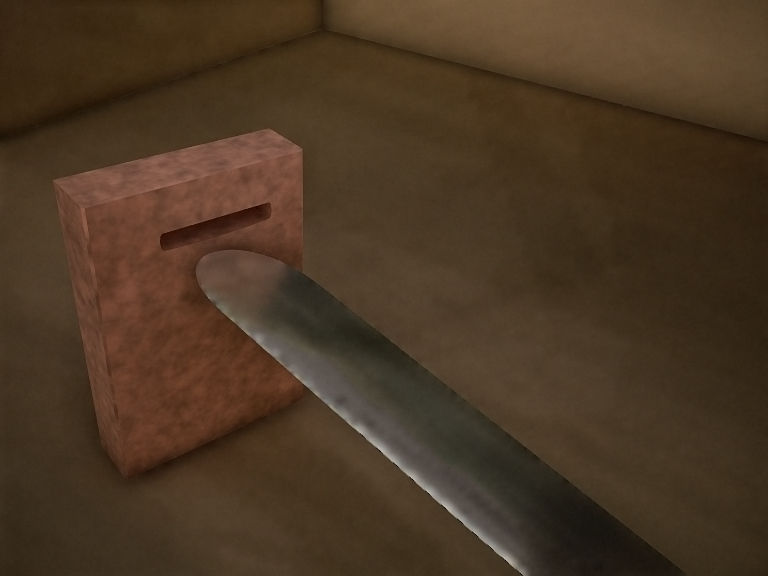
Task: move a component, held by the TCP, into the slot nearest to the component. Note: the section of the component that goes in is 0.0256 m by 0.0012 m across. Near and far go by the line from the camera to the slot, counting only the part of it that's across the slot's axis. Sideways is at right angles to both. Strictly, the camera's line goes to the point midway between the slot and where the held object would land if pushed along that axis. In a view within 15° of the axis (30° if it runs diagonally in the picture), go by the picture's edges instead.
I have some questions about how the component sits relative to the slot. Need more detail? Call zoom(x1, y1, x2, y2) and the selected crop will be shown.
zoom(110, 160, 520, 570)
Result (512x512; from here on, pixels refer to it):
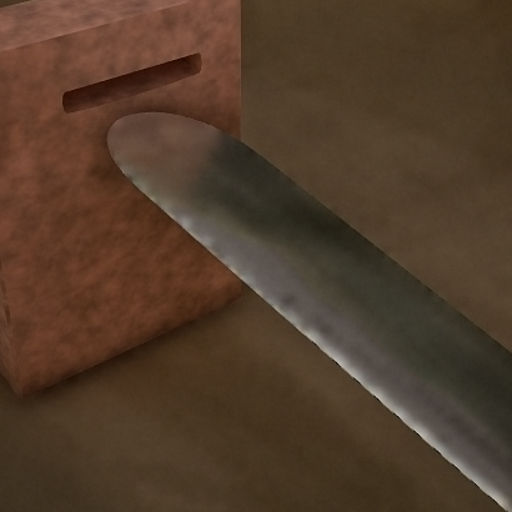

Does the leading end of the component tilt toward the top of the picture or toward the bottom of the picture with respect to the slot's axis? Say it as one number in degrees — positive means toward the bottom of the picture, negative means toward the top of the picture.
0

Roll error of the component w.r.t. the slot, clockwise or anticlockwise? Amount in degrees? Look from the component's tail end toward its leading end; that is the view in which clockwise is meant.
13° clockwise

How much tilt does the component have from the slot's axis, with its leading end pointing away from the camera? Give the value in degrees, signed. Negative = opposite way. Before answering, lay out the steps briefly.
Leading end at [134, 115]
50 mm back along its center line: [318, 269]
If it were straight, that would be at [295, 251]
The difference has a component of 32.2 px further from the camera
At about 3.82 px/mm, that's 32.2 / 3.82 = 8.4 mm
Its tail end leans asin(8.4 / 50) = 10° that way, so its leading end points nearer to the camera
Answer: -10
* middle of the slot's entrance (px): [135, 83]
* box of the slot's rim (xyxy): [62, 53, 201, 113]
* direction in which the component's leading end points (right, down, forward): [-0.70, -0.52, 0.49]
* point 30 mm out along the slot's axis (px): [224, 155]
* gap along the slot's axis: 3.2 mm
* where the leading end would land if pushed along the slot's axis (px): [126, 107]
